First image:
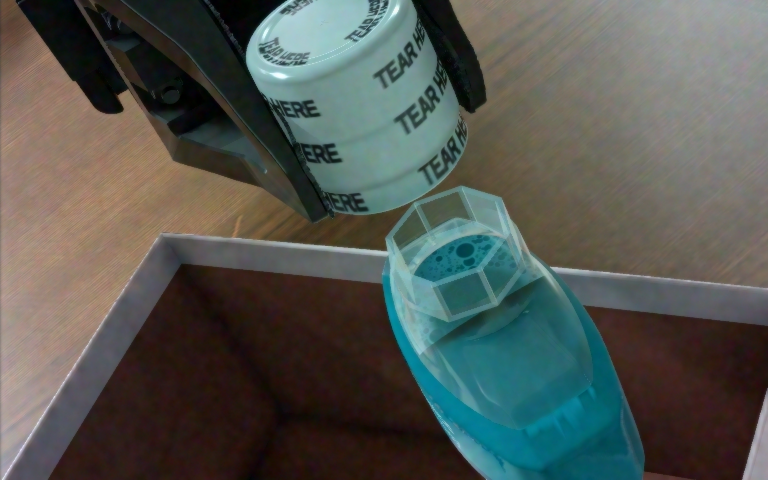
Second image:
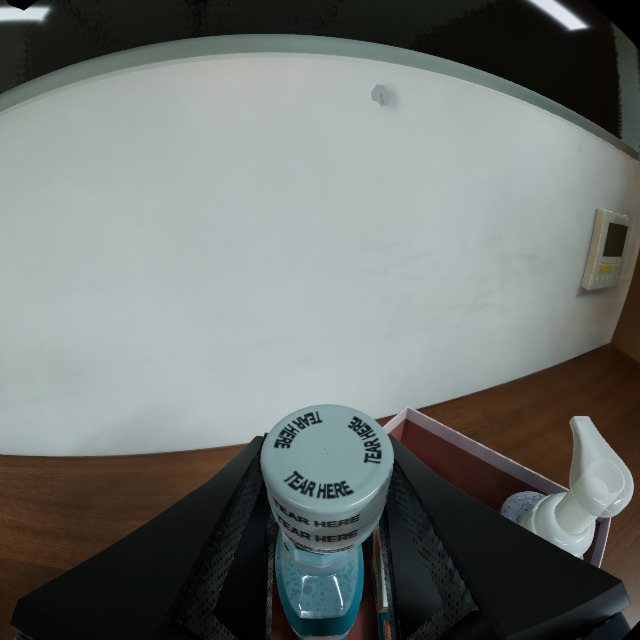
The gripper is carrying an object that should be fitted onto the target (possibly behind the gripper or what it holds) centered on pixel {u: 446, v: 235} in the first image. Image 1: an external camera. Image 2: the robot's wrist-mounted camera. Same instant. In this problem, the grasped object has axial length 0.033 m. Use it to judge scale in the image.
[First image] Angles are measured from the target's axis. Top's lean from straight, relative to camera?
6° away from the camera.
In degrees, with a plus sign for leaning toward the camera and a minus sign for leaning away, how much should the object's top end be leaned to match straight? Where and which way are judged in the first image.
+6°
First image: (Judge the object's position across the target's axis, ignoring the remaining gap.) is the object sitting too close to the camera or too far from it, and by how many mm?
too far from the camera, 2.9 mm
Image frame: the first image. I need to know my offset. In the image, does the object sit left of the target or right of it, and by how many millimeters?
Left of it, 3.5 mm
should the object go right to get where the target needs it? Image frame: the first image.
yes
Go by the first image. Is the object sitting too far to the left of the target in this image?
Yes
